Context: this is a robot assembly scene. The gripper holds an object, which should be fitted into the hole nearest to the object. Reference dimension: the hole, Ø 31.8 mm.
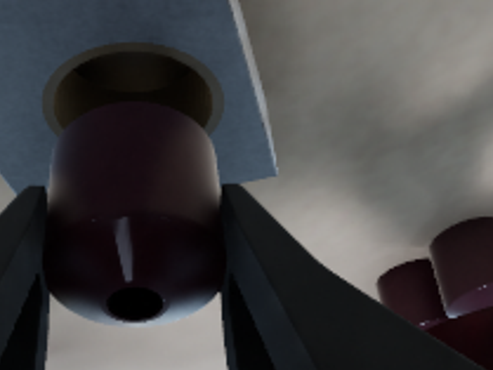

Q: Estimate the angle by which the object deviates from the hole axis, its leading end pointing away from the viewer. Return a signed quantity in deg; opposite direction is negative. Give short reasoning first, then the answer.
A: If it were straight, the object would be seen about 54° from end-on
It's seen about 42° from end-on
Its back end leans 54 - 42 = 12° toward the viewer, so its leading end points away from the viewer
Answer: 12
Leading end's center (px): (133, 165)
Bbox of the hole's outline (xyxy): [53, 51, 212, 157]
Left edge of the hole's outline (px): (53, 108)
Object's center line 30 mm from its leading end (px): (134, 295)
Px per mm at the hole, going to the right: 5.0
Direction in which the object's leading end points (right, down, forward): [-0.02, -0.53, 0.85]
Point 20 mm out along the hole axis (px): (133, 191)
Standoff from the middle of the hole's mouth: 14.6 mm
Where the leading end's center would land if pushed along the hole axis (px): (133, 106)
